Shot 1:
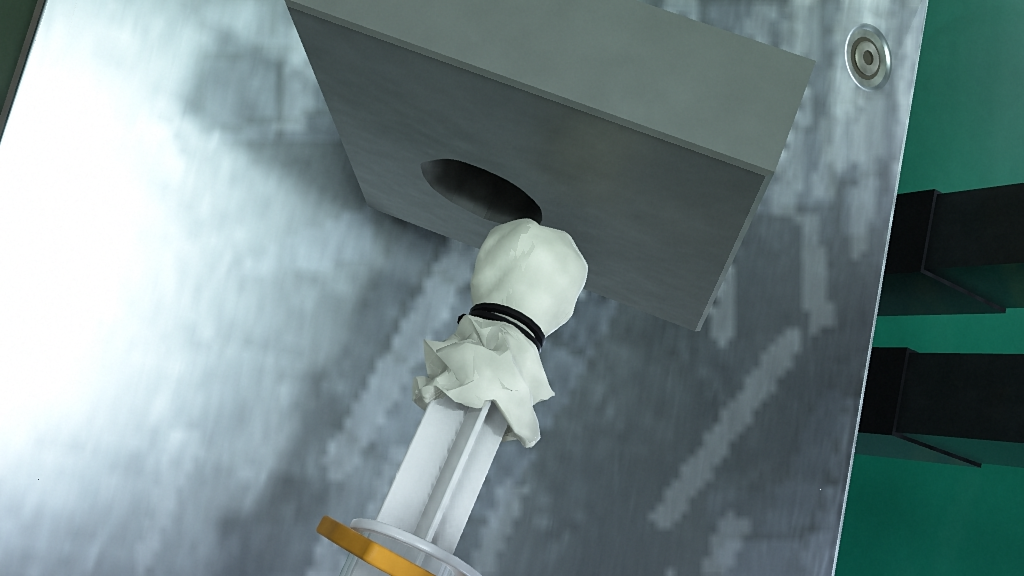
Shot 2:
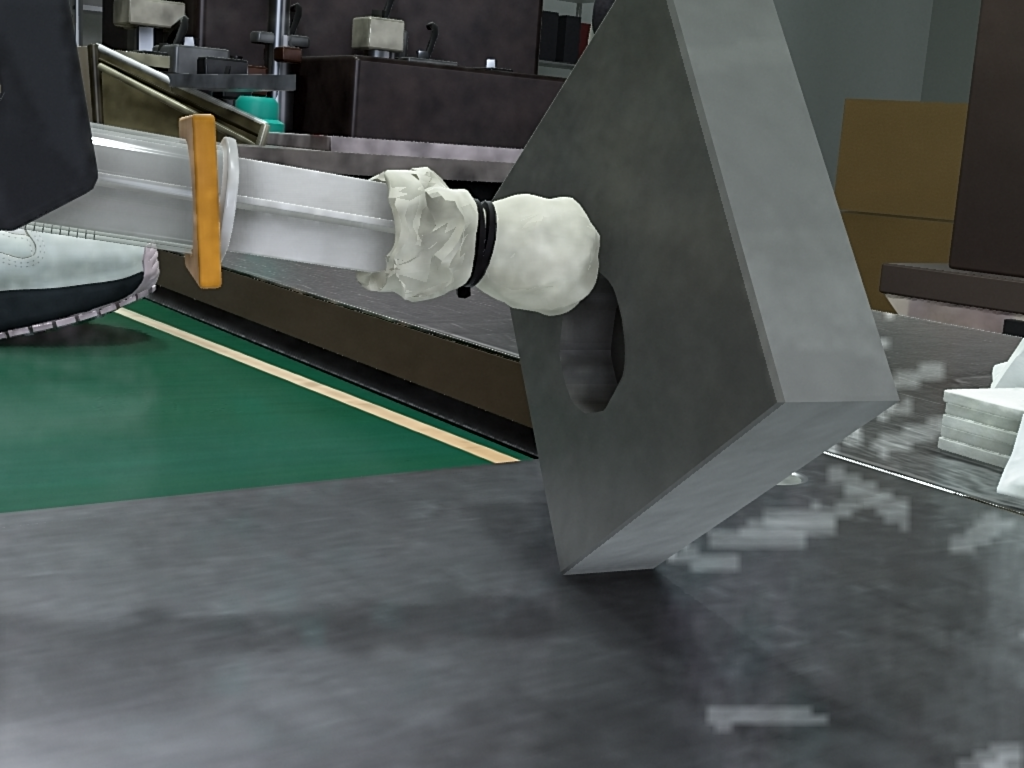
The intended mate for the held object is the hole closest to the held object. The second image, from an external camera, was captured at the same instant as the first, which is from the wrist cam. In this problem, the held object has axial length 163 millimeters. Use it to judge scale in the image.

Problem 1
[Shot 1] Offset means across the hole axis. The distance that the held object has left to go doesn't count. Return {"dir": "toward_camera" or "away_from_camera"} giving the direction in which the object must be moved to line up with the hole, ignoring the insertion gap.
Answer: {"dir": "away_from_camera"}

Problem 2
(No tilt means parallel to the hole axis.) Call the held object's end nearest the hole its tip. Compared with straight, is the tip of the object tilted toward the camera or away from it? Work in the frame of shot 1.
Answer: The tip is tilted 7° away from the camera.

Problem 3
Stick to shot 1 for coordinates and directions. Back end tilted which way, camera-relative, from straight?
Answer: Toward the camera.

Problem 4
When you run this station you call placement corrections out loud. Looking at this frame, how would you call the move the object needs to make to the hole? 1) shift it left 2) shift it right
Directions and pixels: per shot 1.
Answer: 1

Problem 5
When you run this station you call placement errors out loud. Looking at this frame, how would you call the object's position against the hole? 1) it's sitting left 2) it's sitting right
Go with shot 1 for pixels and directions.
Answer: 2
